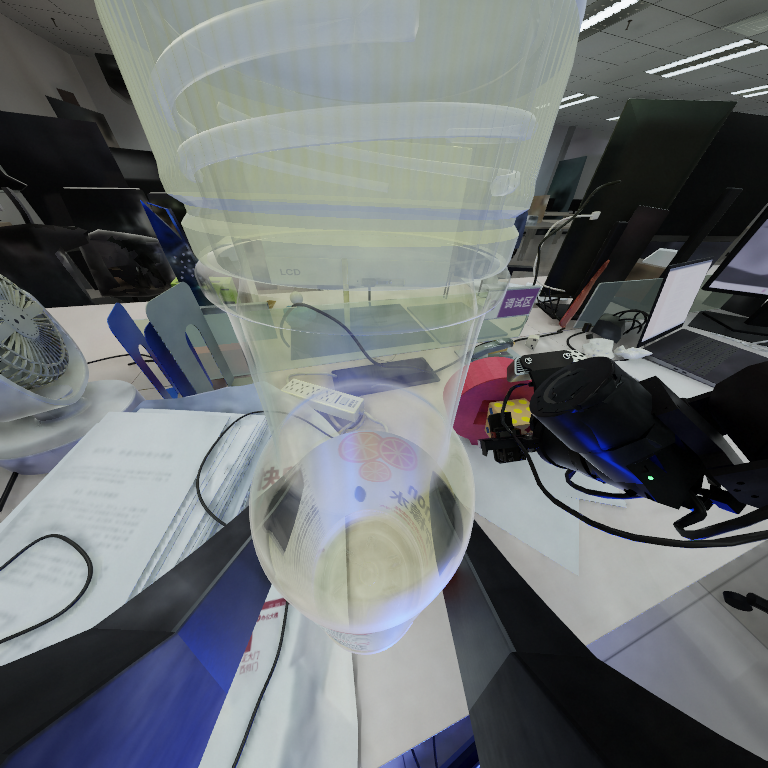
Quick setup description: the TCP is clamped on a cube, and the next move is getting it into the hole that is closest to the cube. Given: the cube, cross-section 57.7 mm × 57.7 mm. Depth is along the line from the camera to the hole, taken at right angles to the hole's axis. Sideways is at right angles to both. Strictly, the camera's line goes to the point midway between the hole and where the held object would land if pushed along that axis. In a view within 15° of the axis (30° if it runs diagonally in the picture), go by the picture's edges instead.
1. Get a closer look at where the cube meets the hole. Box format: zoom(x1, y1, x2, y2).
zoom(450, 370, 550, 470)
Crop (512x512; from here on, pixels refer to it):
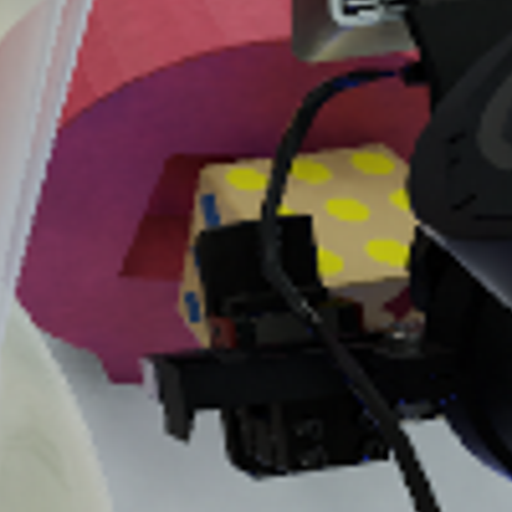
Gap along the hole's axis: 1.0 cm
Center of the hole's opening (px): (230, 221)
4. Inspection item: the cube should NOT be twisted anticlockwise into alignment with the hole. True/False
True
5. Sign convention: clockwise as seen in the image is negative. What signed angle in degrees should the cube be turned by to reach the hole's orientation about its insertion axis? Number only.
-6.6
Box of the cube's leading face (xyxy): [175, 141, 383, 309]
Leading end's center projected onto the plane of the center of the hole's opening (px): (263, 205)
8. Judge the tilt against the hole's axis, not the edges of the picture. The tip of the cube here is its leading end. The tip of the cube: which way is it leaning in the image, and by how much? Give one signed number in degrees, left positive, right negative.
10.2°
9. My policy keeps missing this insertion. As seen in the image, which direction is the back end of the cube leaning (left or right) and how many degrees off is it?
Right, 10.2 degrees
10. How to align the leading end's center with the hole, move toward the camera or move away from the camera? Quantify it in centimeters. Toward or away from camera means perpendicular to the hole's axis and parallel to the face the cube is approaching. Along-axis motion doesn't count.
Can't tell exactly from this view: somewhere between 0.8 cm toward and 0.3 cm away. A closer look or another angle would help.
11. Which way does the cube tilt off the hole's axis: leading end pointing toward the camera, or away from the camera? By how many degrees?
Away, 5.3°
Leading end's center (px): (275, 228)
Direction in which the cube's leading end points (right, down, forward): [-0.09, -0.49, 0.87]
